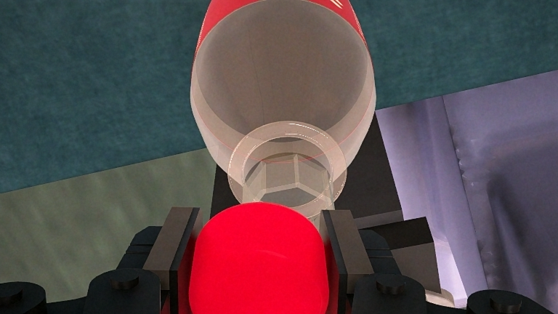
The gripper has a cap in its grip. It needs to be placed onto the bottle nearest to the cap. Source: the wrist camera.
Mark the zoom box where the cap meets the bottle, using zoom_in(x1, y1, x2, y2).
zoom_in(150, 64, 400, 314)
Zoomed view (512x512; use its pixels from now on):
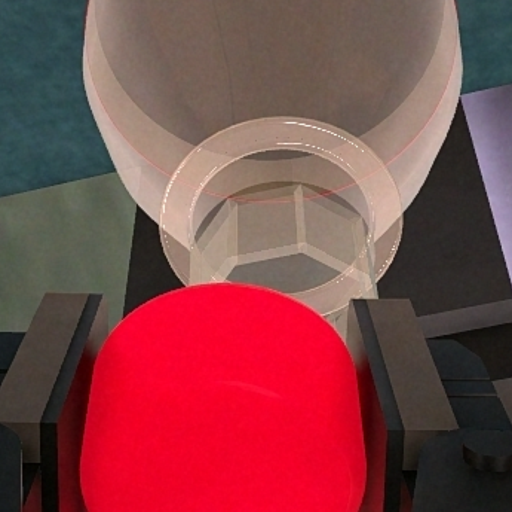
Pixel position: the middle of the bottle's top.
(286, 323)
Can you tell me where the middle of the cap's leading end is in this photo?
(224, 381)
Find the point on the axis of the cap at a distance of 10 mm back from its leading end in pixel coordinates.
(223, 444)
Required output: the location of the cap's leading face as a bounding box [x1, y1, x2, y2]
[93, 276, 354, 476]
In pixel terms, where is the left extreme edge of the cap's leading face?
(93, 383)
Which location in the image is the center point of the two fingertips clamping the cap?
(226, 395)
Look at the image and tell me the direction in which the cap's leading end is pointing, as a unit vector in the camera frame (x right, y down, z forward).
[-0.01, -0.55, 0.84]
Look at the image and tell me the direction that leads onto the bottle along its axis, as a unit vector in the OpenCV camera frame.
[-0.01, -0.54, 0.84]
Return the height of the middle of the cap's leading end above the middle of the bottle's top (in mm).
15
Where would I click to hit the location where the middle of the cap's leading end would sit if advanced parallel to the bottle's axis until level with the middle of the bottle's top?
(226, 302)
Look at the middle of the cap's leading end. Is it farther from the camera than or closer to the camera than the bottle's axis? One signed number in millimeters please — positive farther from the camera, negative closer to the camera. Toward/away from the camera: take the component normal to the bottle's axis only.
-3
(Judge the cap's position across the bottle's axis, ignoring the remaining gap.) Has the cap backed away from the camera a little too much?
No
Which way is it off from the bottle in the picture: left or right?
Left
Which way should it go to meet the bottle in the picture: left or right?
Right
